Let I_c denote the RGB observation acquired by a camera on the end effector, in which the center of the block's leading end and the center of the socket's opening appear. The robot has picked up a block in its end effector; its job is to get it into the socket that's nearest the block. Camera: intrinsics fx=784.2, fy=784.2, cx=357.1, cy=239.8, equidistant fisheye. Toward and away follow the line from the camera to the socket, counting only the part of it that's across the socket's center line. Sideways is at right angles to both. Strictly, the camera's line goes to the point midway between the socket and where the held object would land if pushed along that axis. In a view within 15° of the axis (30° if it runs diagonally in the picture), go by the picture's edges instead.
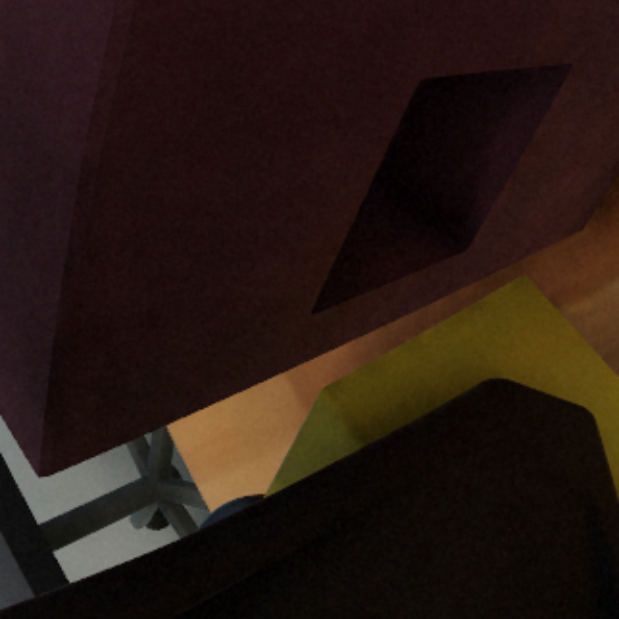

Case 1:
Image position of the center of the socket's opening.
[448, 183]
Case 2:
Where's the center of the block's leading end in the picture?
[385, 397]
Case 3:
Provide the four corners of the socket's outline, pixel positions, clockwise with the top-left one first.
[420, 79], [574, 62], [466, 250], [308, 316]
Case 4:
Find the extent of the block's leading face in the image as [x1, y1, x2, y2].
[254, 271, 525, 509]
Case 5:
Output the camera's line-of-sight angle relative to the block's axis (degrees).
78 deg
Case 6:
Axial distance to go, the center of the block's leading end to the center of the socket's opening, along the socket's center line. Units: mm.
13.4 mm
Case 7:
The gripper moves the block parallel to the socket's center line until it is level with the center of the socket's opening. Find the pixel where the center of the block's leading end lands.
[308, 315]
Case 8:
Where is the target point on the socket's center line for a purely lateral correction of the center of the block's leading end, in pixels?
[530, 255]
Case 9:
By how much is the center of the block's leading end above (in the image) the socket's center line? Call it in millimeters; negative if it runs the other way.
-22.7
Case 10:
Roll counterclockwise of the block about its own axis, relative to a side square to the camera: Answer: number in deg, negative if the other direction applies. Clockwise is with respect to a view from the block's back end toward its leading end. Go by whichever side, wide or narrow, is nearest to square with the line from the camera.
-34
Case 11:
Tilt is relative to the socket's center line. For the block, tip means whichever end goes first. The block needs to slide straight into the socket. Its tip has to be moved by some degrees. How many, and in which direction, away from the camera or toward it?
2 degrees, away from the camera.
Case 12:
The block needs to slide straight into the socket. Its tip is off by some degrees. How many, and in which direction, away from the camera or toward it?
2 degrees, toward the camera.
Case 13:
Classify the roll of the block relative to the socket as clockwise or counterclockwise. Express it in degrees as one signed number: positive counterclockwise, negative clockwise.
9
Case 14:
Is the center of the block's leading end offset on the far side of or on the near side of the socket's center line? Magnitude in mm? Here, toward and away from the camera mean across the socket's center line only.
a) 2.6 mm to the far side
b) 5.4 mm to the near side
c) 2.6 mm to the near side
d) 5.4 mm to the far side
c
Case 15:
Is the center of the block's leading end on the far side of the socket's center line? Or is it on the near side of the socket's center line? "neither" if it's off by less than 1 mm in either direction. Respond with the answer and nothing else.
Near side
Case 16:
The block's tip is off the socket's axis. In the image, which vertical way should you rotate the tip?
Down
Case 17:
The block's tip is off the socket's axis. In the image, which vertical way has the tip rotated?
Up
